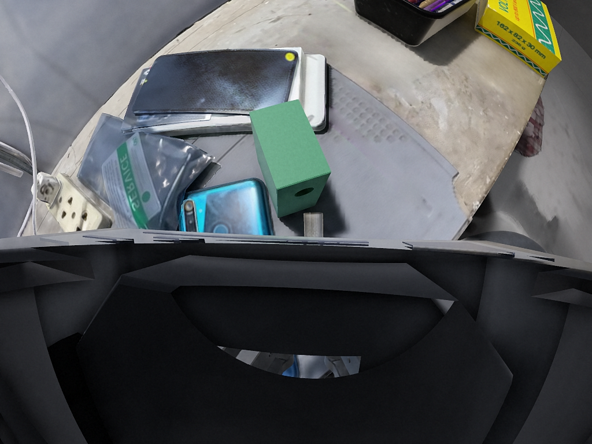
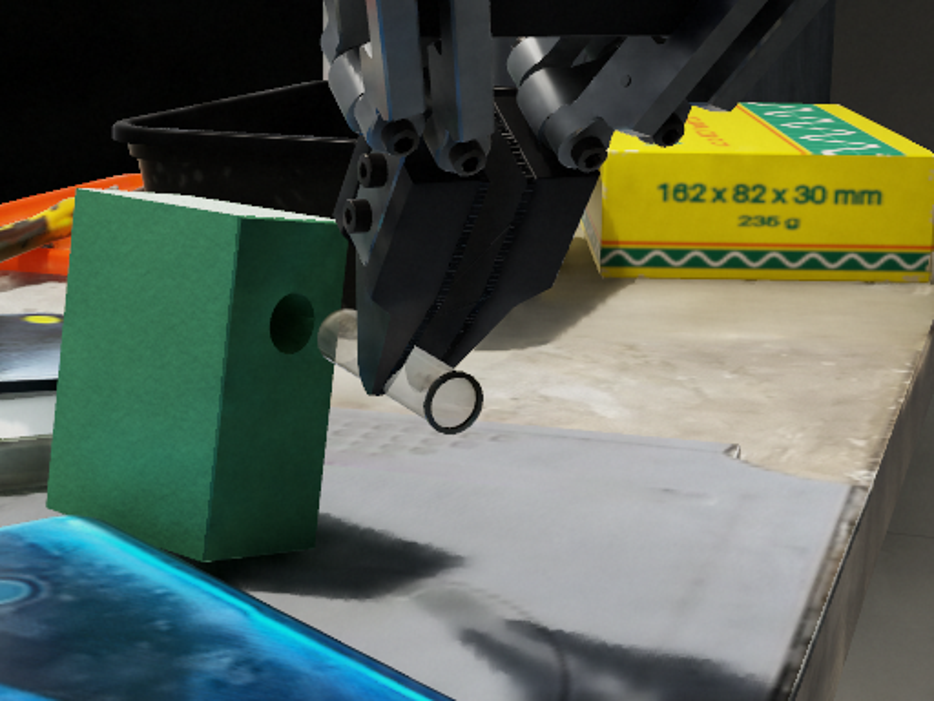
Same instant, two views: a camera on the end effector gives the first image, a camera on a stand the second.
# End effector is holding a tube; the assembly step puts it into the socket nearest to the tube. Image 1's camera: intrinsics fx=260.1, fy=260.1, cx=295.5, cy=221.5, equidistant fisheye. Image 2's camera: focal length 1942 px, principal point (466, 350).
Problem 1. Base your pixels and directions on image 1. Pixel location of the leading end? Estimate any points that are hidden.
(313, 213)
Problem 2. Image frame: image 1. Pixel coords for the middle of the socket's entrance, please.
(304, 192)
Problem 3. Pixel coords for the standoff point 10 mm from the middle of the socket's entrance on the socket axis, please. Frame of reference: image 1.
(310, 207)
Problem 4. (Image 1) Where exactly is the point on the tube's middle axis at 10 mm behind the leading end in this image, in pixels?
(313, 230)
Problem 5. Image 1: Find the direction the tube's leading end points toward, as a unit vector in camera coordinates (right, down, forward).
[-0.02, -1.00, 0.08]
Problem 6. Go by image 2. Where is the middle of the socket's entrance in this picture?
(292, 323)
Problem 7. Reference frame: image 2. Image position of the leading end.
(343, 335)
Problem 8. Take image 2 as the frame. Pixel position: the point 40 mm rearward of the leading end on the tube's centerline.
(443, 396)
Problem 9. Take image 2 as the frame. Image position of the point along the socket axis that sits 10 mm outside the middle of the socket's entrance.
(328, 331)
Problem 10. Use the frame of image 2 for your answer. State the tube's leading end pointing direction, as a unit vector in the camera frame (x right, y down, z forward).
[-0.48, -0.27, 0.83]
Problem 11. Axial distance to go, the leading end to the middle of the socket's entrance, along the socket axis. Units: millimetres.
13.4 mm
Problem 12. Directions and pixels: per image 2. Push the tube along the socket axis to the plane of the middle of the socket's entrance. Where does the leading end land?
(294, 325)
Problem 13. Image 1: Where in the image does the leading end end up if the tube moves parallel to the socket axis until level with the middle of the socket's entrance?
(305, 192)
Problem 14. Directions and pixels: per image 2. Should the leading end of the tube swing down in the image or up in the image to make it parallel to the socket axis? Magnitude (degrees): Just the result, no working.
Down, 9.4°
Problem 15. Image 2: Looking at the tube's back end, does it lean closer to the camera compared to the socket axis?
Yes
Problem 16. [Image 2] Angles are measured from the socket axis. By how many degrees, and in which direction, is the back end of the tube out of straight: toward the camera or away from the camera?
17.4°, toward the camera
